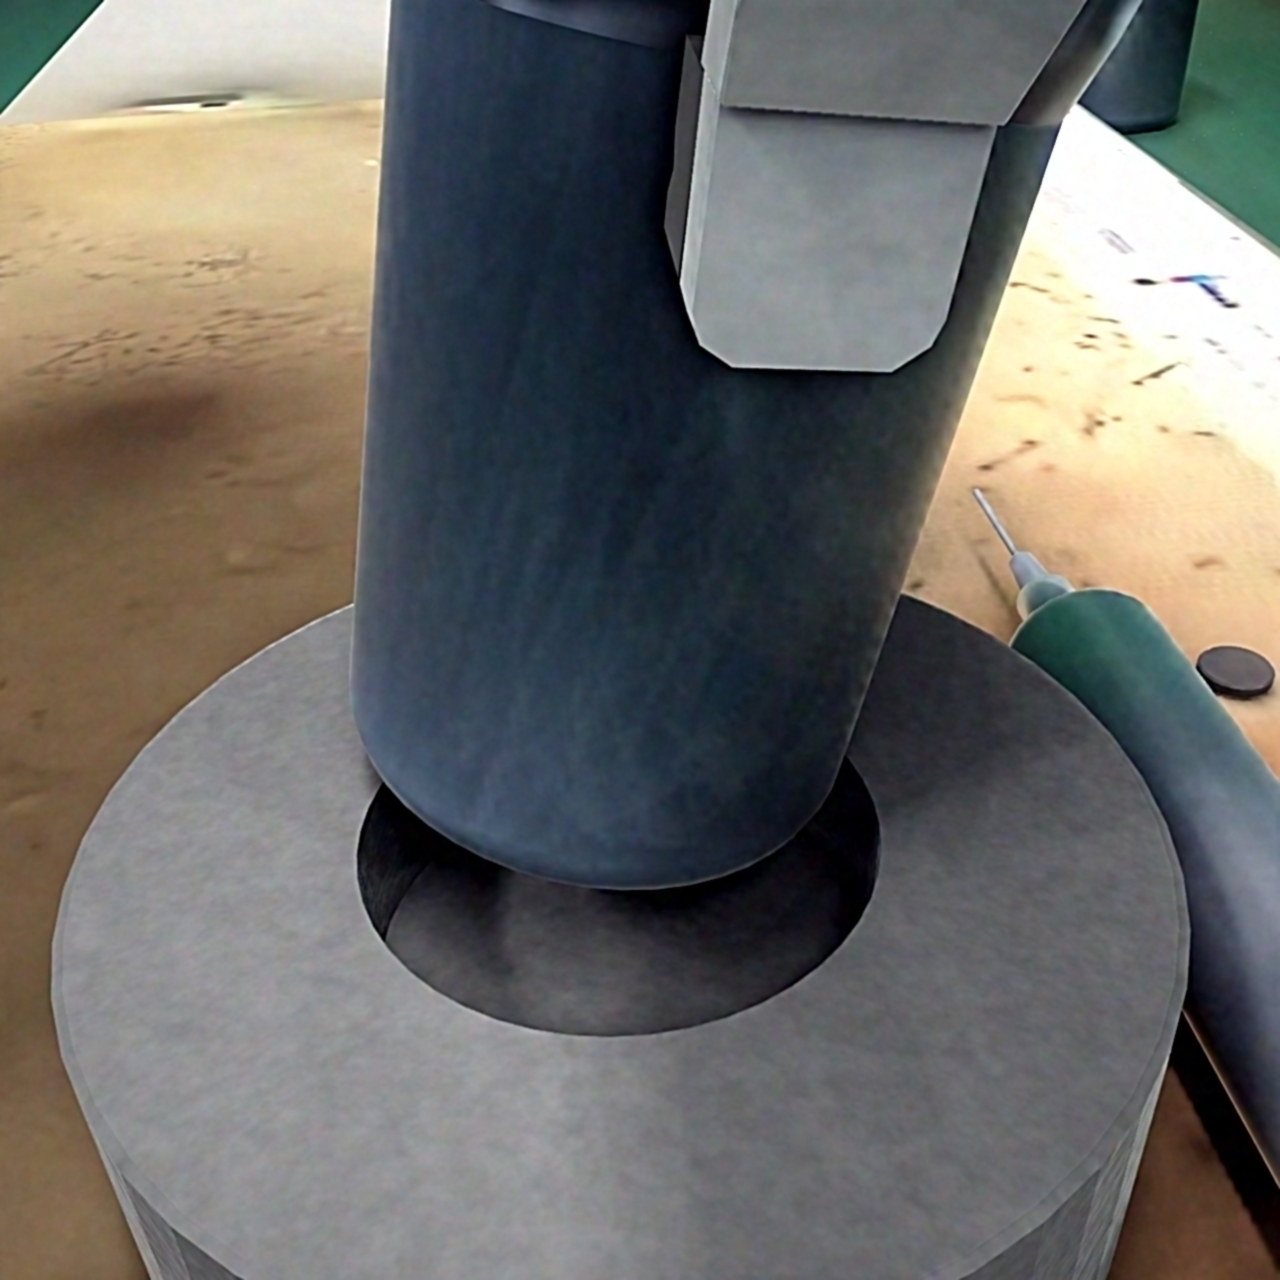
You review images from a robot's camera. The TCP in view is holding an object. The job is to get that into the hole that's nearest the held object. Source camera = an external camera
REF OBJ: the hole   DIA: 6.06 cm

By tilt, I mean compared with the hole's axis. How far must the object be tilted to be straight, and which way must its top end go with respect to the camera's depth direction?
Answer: 3 degrees, top end away from the camera
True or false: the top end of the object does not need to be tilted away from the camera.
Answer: False
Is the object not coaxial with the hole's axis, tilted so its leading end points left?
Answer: yes
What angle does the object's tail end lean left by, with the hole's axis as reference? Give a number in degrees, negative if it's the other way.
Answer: -11
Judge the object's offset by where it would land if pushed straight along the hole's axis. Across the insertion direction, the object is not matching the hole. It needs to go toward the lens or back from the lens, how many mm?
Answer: Toward the lens, 13.7 mm.
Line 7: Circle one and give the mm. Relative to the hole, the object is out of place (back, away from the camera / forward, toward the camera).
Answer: Back, away from the camera, 13.7 mm
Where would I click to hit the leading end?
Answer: (595, 718)
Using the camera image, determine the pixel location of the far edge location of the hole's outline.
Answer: (608, 673)
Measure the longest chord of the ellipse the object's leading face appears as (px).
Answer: 479 px
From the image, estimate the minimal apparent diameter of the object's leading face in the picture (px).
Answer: 311 px
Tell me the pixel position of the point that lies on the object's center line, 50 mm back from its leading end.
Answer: (670, 348)
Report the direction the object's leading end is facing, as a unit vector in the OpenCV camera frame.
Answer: [-0.17, 0.78, 0.60]
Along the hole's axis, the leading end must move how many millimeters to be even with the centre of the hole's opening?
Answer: 5.6 mm
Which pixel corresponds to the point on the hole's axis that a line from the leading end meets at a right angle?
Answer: (616, 791)
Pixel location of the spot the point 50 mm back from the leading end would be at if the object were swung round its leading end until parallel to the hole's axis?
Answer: (571, 334)
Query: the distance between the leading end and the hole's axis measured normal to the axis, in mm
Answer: 13.9 mm
